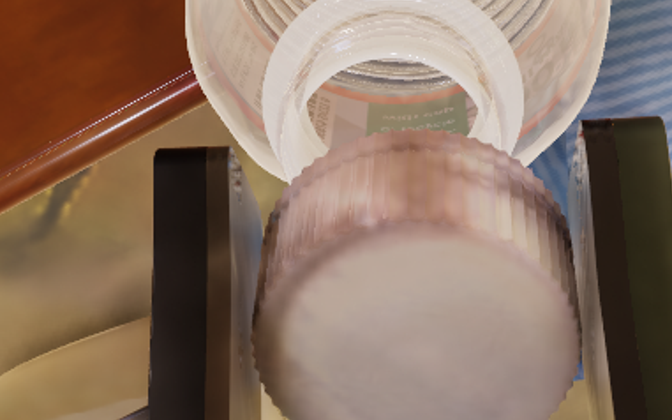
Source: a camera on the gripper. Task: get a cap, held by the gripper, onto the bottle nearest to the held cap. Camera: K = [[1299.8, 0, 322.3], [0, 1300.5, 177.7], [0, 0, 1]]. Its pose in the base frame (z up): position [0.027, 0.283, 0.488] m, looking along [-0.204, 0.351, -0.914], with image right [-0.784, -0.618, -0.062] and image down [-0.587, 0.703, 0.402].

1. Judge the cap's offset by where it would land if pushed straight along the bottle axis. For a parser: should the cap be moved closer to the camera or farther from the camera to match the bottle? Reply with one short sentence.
It should be moved closer to the camera.
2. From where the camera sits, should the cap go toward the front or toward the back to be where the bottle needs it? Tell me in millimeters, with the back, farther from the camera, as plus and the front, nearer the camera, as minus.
-2.8 mm
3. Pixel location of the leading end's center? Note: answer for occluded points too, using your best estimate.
(415, 258)
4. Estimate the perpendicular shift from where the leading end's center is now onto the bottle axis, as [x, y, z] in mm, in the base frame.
[4.0, -0.3, 0.0]
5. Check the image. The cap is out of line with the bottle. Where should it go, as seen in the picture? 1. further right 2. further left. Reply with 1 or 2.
2
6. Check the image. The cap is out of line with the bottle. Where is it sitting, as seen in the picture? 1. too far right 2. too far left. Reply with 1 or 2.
1
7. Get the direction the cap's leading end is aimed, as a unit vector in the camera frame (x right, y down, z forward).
[0.06, -0.53, 0.85]
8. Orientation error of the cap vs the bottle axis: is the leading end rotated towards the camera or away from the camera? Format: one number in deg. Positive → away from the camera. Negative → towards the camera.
-8
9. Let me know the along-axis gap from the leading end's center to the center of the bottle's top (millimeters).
21.3 mm
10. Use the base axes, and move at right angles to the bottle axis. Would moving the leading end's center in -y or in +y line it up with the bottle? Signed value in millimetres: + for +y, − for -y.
-0.3
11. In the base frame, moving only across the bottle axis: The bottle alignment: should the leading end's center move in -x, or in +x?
+x
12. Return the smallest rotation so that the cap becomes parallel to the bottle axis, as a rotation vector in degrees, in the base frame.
[7, 5, 0]
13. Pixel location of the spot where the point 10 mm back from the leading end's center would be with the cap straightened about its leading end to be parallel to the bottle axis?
(416, 308)
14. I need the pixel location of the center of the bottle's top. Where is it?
(390, 150)
